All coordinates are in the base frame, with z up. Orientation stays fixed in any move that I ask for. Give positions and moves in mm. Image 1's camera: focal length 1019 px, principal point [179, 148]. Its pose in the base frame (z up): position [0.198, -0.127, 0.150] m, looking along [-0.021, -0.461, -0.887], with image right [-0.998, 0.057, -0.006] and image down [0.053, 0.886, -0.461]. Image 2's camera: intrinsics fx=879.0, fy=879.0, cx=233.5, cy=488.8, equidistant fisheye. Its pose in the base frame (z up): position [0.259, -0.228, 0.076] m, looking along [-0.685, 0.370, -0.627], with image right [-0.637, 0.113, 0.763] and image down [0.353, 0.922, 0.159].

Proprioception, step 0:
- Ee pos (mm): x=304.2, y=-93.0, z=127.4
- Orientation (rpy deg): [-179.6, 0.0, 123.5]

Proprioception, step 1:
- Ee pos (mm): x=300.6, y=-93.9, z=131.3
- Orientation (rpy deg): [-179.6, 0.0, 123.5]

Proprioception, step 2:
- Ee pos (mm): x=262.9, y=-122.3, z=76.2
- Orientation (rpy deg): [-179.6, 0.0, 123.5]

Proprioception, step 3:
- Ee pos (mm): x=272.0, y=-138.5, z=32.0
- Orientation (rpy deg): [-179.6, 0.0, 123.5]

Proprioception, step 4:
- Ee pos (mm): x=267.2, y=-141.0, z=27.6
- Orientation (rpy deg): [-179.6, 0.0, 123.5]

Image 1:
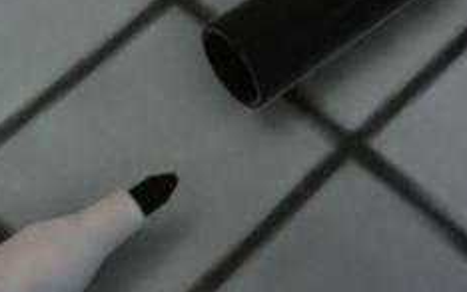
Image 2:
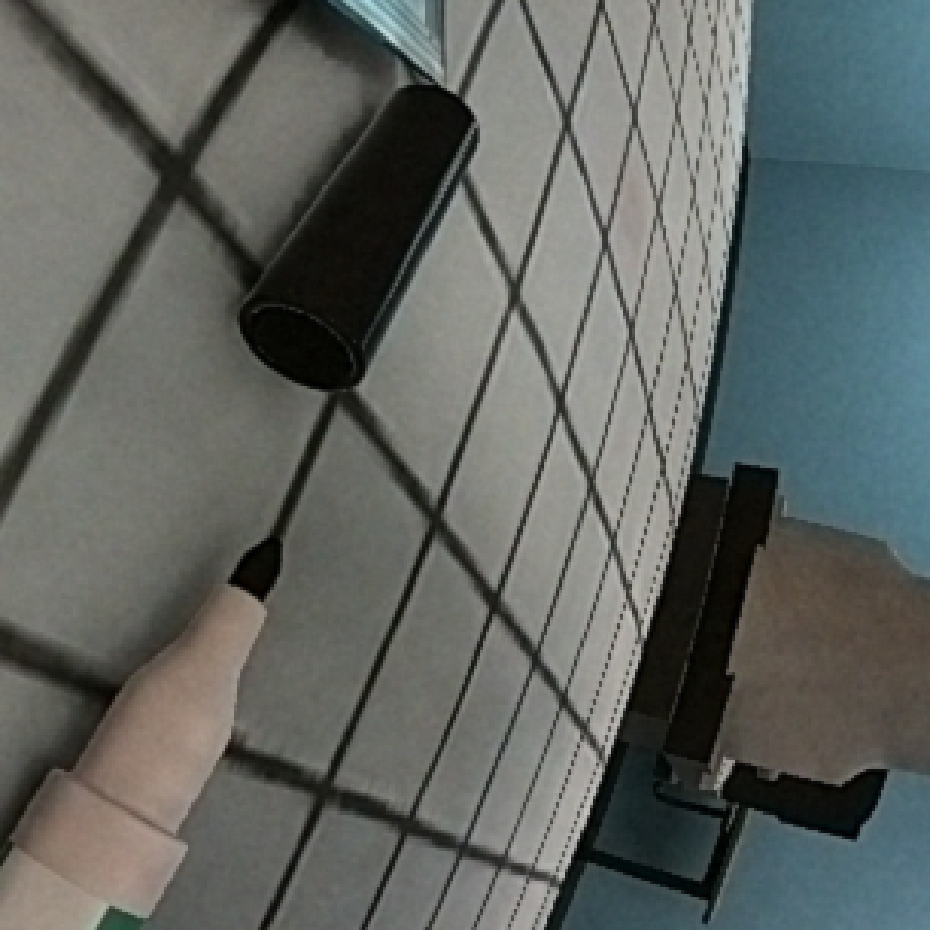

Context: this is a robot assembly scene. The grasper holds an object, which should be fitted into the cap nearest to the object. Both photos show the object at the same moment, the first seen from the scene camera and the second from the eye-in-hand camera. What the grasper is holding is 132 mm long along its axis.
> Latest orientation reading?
[-179.6, 0.0, 123.5]
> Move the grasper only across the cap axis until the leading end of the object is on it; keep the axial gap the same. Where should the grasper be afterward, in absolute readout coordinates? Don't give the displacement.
x=272.8, y=-149.3, z=26.0
